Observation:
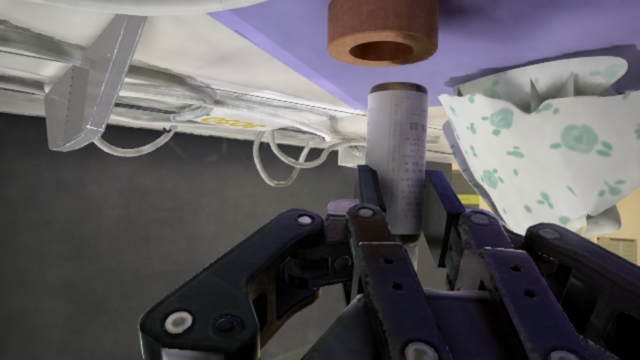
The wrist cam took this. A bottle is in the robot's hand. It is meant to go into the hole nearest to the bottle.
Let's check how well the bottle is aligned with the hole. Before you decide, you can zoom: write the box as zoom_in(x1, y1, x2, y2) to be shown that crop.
zoom_in(250, 0, 550, 300)
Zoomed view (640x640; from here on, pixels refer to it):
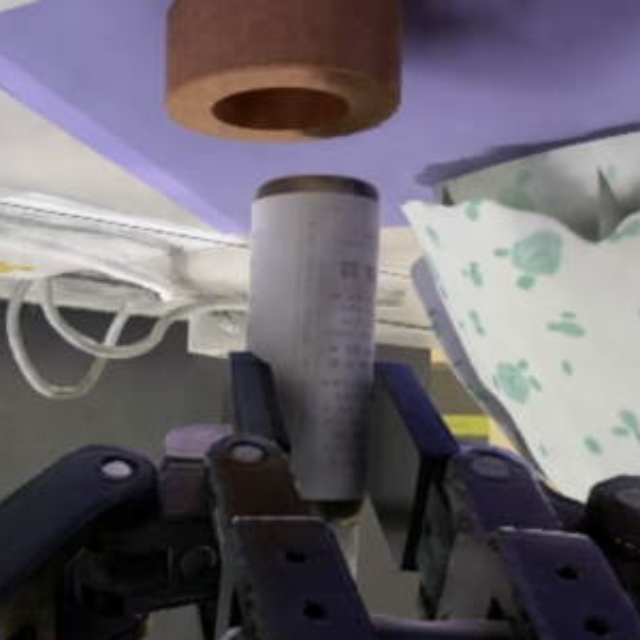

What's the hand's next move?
Move the bottle 7.2 mm left and 6.3 mm closer to the camera. Then slide it straight in.

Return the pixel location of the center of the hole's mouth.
x=280, y=110

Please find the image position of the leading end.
x=317, y=187

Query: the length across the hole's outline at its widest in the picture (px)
139 px

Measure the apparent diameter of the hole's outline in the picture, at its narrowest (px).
43 px

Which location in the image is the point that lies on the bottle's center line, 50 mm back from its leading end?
x=303, y=450

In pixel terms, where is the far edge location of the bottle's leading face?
x=315, y=200

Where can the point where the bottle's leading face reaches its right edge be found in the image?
x=380, y=188

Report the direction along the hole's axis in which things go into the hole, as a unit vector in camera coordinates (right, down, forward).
[0.02, -1.00, 0.01]

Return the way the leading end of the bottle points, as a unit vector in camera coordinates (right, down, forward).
[0.05, -1.00, 0.01]

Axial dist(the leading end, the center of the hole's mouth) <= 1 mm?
no

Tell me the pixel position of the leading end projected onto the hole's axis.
x=278, y=179

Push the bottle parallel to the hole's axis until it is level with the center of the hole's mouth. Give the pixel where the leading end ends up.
x=318, y=120

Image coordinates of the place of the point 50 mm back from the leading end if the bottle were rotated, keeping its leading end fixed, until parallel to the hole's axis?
x=311, y=451
